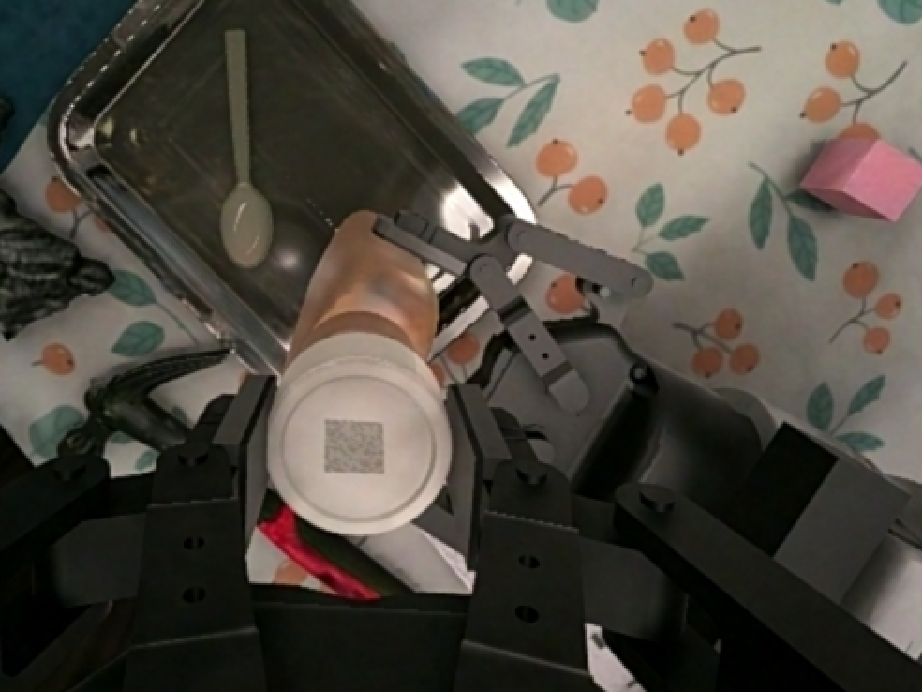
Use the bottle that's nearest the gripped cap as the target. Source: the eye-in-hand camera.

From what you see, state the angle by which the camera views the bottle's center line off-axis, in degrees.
22 deg

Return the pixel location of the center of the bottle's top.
(358,394)

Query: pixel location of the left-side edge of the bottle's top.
(290,395)

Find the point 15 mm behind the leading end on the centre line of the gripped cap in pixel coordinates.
(358,444)

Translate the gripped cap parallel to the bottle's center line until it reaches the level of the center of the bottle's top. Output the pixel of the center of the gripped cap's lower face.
(358,383)

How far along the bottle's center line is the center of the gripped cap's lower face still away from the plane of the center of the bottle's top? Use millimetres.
20.0 mm

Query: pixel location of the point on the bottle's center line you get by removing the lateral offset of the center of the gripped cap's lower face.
(358,427)

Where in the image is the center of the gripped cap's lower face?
(358,414)

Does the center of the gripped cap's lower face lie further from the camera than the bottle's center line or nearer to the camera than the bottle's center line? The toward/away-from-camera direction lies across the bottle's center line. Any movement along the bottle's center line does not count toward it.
nearer

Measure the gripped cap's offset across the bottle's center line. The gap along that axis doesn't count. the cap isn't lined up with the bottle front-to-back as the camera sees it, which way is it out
forward, toward the camera

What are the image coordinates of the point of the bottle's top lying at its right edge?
(426,394)

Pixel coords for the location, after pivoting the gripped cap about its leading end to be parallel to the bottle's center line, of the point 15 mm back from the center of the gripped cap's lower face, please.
(358,443)

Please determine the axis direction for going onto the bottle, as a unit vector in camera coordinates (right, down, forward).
[0.01, -0.13, 0.99]

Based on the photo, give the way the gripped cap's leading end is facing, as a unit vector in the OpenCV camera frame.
[0.02, -0.13, 0.99]

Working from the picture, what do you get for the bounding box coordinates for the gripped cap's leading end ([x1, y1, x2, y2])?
[273, 332, 444, 494]

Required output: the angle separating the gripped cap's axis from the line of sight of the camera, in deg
24 deg
